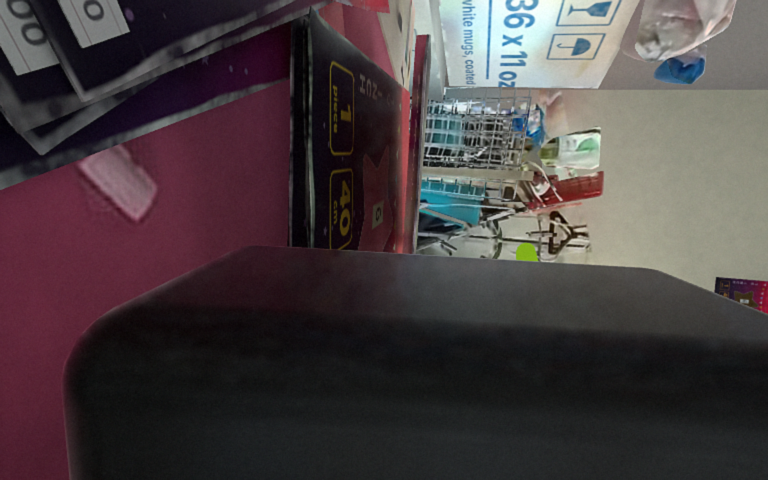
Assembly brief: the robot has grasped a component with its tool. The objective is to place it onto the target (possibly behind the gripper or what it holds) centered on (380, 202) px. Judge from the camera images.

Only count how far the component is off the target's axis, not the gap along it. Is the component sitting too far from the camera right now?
No
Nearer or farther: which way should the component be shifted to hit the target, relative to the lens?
Farther
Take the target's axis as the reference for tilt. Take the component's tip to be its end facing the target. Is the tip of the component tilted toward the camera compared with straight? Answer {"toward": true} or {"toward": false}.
{"toward": true}
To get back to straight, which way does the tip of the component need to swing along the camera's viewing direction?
Away from the camera
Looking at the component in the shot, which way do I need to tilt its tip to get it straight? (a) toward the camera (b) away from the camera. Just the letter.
b
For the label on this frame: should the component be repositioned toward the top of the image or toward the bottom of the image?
Bottom
